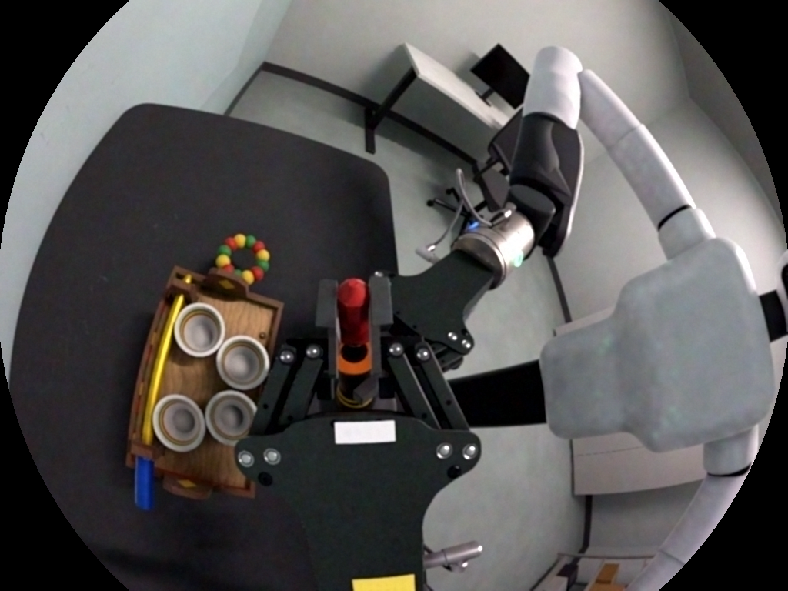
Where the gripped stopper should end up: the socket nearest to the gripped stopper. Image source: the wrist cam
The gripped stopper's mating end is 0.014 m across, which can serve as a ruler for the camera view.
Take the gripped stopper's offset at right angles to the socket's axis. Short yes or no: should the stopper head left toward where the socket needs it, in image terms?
Yes

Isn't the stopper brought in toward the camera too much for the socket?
No

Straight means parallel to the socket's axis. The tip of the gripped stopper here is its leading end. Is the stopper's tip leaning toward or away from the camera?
It's leaning away from the camera.

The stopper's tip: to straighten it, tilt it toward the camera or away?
Toward, by 6.6°.

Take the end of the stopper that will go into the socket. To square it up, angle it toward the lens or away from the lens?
Toward the lens
